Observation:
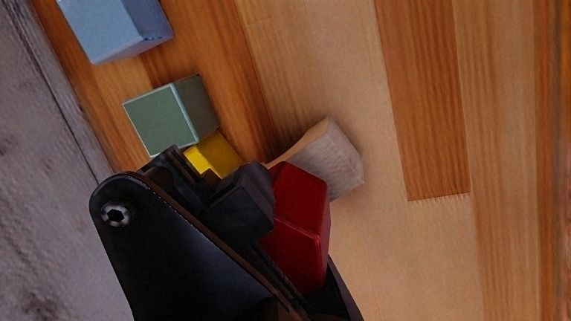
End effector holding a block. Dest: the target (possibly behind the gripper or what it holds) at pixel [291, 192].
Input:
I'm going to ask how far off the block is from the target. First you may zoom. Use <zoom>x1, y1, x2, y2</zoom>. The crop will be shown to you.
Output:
<zoom>160, 70, 400, 310</zoom>
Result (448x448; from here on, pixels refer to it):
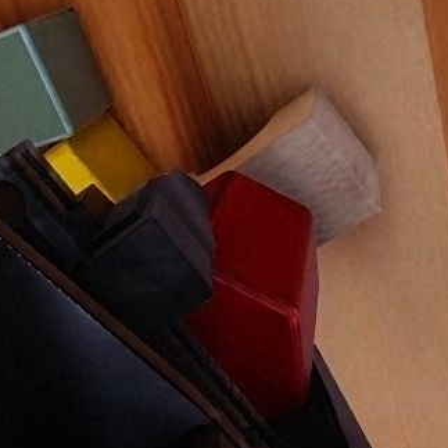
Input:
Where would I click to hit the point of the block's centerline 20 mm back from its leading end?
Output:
[222, 295]
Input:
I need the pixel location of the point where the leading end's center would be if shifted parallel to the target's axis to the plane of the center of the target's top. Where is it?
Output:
[243, 234]
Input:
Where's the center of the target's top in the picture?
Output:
[245, 228]
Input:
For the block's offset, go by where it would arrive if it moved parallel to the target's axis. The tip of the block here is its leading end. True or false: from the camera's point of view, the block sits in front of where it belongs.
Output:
False
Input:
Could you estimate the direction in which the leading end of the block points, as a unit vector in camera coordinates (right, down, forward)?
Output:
[0.18, -0.37, 0.91]
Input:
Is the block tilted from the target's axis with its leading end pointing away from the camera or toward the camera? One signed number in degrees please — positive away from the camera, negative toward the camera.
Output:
1
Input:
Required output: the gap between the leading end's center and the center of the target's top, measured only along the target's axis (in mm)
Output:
8
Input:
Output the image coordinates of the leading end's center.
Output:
[238, 249]
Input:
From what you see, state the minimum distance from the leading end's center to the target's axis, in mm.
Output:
2
